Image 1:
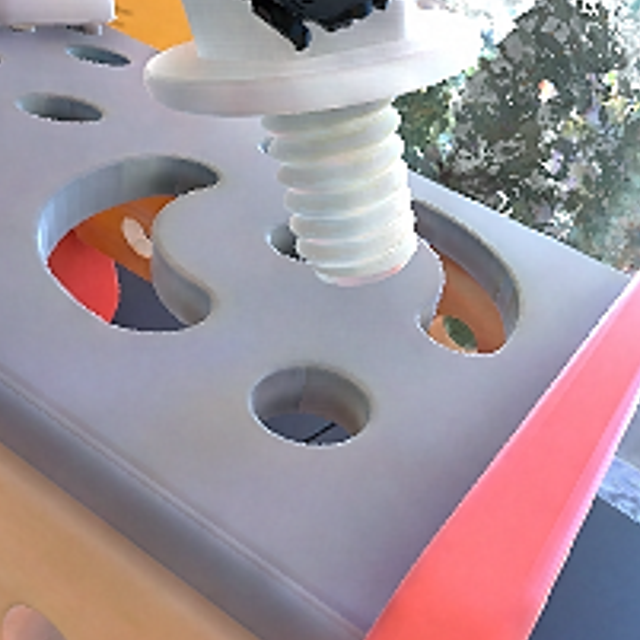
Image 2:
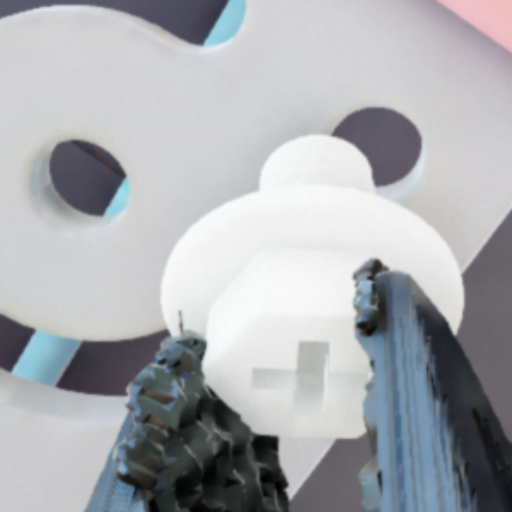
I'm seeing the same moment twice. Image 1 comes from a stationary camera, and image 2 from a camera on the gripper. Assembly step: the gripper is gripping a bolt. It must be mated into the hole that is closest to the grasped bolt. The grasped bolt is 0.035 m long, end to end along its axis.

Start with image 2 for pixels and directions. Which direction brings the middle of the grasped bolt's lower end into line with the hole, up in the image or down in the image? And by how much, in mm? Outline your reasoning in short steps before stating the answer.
Leading end at (319, 170), hole at (376, 156)
Gap along the axis ≈ 18.1 mm
Pushed straight in, it lands at (326, 138)
Its miss has a component of 18.7 px up in the image
Scale that way ≈ 6.29 px/mm
Offset = 18.7 / 6.29 = 3.0 mm
So: Down, 3.0 mm
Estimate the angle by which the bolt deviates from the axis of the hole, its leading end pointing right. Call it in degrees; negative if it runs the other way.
-2
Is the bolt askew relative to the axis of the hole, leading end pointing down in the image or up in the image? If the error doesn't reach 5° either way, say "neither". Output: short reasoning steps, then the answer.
Leading end at (319, 170)
30 mm back along its center line: (314, 340)
If it were straight, that would be at (300, 250)
The difference has a component of 98.3 px down in the image
At about 8.68 px/mm, that's 98.3 / 8.68 = 11.3 mm
Its back end leans asin(11.3 / 30) = 22° that way, so its leading end points up in the image
So: Up
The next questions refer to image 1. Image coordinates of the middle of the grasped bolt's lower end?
(365, 261)
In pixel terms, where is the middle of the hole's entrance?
(313, 401)
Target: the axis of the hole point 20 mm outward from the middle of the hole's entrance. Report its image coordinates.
(341, 270)
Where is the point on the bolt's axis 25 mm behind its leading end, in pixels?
(321, 47)
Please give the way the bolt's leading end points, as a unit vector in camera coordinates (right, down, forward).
[0.08, 0.79, 0.61]
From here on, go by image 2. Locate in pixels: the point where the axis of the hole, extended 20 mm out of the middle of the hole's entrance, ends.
(375, 195)
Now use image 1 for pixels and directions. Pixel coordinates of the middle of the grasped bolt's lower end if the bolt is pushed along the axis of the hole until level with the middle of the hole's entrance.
(339, 371)
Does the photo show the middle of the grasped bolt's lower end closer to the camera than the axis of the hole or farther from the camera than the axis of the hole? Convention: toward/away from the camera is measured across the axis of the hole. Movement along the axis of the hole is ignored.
Farther
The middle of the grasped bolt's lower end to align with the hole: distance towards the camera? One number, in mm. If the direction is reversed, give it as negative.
7.7
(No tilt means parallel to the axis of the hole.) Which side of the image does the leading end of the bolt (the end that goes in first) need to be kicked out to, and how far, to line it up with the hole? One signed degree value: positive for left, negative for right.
22°
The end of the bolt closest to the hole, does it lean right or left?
It leans right.
